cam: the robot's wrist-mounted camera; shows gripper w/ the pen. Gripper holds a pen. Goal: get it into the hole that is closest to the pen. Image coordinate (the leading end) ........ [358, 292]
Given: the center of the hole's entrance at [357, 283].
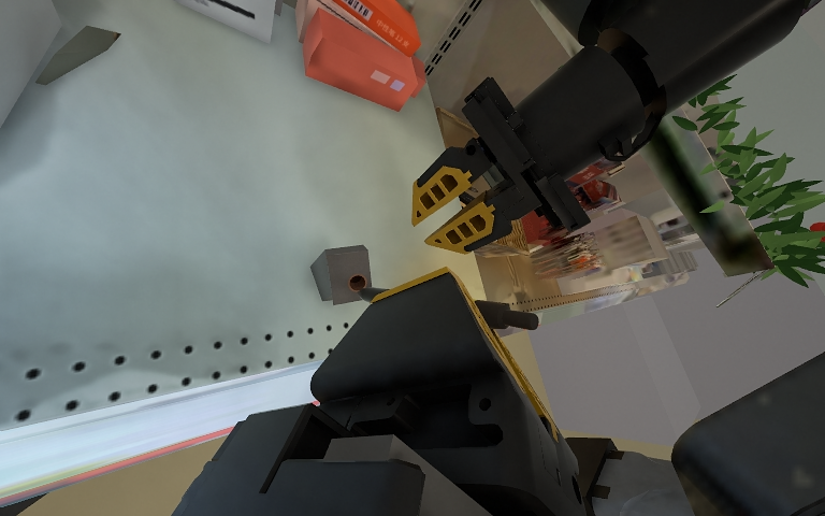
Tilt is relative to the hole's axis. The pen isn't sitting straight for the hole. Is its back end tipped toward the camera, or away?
Toward
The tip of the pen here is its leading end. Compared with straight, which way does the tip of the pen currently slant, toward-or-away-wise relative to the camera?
Away from the camera
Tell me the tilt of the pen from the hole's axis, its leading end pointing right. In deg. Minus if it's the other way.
-21
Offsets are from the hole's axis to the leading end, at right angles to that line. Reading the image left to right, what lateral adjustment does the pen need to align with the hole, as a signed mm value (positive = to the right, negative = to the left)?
+2 mm
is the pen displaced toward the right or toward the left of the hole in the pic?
toward the left
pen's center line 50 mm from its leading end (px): [392, 298]
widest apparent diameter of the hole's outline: 16 px
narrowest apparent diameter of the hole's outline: 15 px
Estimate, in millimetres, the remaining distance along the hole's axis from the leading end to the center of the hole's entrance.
Unclear at this size: about 0 to 24 mm. A closer look would help.
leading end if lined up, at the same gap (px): [360, 290]
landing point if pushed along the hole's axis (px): [355, 285]
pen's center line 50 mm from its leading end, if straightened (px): [370, 320]
